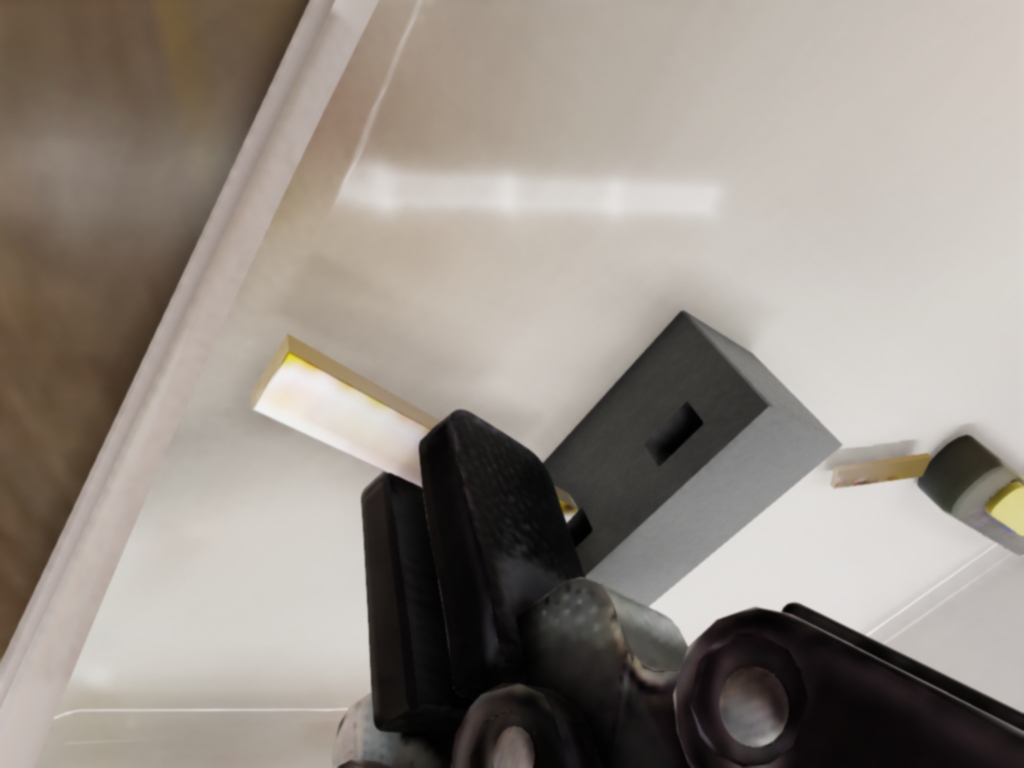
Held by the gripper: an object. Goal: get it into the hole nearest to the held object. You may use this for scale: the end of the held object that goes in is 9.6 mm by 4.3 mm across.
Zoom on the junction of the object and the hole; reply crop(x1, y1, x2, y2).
crop(480, 470, 630, 620)
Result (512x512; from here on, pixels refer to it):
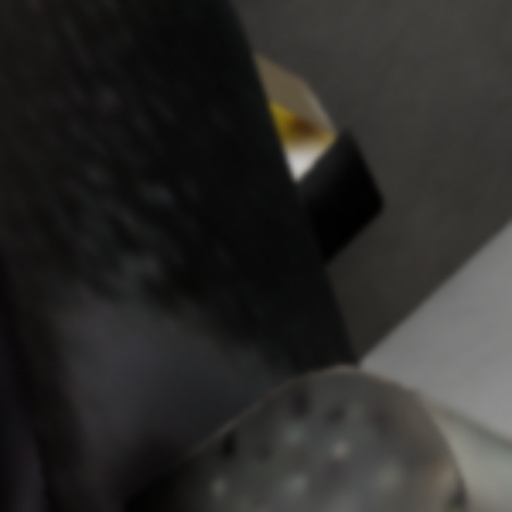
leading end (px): (267, 174)
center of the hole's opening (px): (305, 226)
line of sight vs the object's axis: 43.7°
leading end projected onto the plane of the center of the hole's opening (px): (327, 188)
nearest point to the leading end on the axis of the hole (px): (245, 213)
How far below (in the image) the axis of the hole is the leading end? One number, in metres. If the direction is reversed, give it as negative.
-0.0022
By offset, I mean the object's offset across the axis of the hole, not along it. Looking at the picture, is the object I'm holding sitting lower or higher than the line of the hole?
higher
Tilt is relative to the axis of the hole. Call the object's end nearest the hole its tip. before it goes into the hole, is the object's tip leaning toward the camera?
no
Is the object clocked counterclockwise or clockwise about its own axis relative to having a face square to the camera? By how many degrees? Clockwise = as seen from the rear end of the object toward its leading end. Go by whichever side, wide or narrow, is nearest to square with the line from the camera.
clockwise, 26.5°
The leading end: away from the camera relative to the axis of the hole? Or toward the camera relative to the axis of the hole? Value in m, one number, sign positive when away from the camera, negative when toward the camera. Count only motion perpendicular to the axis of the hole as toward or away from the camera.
-0.0011
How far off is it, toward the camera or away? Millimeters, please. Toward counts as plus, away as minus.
+1.1 mm
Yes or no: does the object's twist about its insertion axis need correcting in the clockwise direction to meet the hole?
Yes
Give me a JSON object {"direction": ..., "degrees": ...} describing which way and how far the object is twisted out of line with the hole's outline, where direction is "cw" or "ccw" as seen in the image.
{"direction": "ccw", "degrees": 7.6}
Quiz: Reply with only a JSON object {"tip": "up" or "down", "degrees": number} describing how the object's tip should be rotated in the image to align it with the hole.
{"tip": "up", "degrees": 9.4}
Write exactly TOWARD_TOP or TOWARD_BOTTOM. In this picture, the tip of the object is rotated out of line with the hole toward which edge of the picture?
TOWARD_BOTTOM
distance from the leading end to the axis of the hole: 0.0025 m
